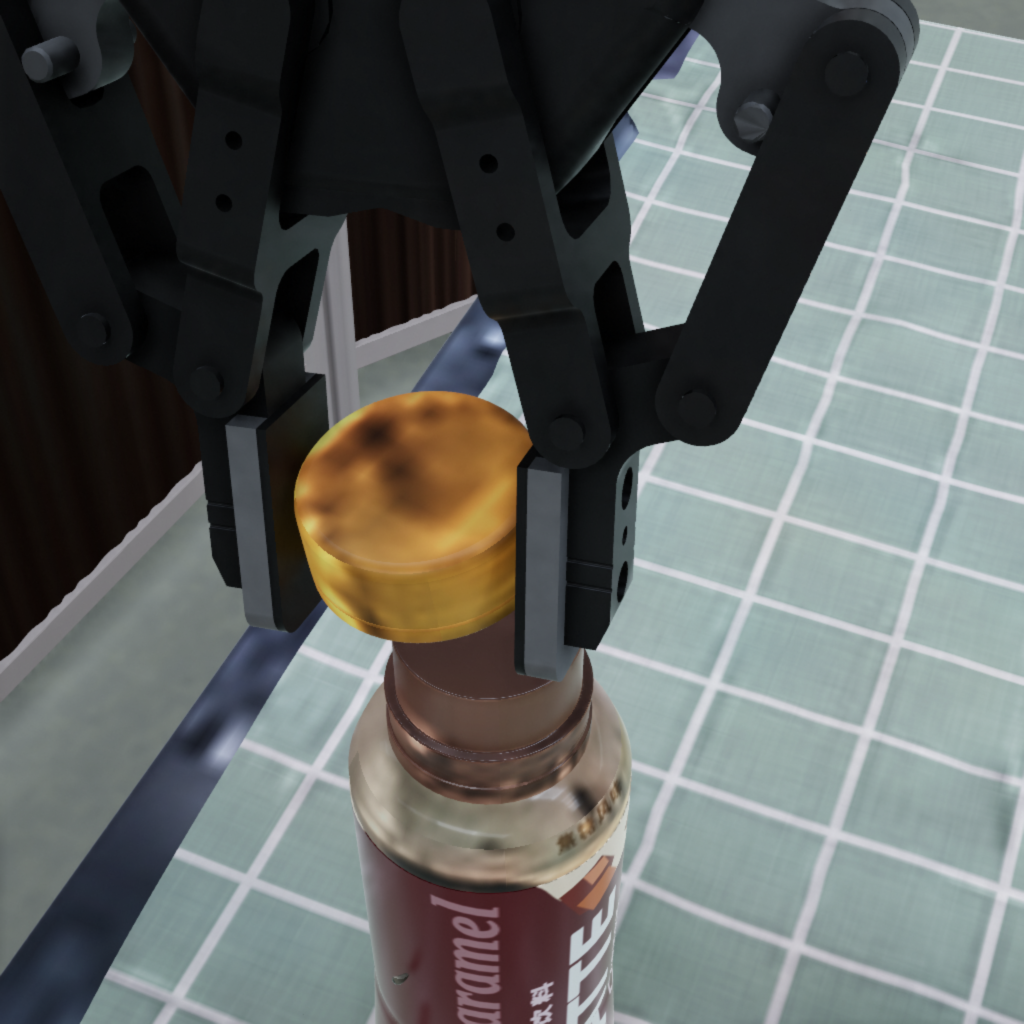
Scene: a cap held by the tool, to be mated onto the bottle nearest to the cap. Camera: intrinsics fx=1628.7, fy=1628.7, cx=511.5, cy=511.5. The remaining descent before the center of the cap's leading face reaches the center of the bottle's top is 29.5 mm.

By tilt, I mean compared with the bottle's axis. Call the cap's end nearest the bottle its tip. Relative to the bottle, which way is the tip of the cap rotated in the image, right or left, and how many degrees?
Right, 7 degrees
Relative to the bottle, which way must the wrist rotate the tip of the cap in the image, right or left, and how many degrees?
Left, 7 degrees
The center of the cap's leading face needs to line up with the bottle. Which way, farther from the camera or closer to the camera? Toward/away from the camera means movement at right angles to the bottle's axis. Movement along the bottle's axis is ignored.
Farther
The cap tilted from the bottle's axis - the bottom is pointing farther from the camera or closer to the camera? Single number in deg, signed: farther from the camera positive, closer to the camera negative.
4
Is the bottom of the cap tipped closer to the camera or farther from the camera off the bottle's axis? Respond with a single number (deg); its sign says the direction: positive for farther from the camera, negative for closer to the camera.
4
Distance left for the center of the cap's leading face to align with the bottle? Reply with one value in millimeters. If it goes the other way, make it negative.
-9
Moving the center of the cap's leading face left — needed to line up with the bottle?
No
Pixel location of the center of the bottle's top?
(488, 623)
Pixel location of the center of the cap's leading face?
(432, 544)
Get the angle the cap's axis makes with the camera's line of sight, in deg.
41 degrees
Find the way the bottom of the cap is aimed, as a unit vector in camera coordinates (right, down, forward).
[0.11, 0.65, 0.75]
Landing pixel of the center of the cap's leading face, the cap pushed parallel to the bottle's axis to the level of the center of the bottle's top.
(436, 662)
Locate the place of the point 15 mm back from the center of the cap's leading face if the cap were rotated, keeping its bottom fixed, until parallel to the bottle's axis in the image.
(430, 476)
